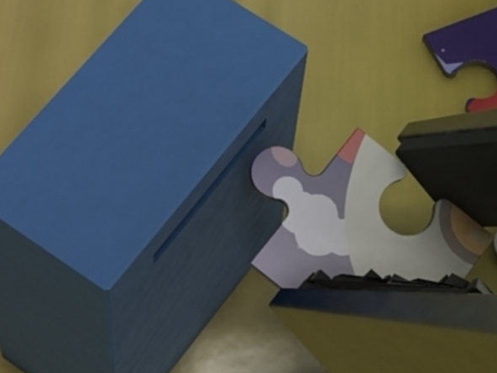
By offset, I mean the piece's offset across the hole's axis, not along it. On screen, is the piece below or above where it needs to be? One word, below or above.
above
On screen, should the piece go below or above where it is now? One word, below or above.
below
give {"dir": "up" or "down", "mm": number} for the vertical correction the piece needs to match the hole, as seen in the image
{"dir": "down", "mm": 8.7}
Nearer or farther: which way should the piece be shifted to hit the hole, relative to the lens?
Nearer
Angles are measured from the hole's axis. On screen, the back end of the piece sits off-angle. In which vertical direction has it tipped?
Down
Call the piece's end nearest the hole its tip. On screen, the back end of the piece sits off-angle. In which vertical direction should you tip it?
Up
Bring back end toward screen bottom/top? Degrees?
Toward screen top, 6°
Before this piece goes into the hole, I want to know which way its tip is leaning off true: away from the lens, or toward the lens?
Toward the lens
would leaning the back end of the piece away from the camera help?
no
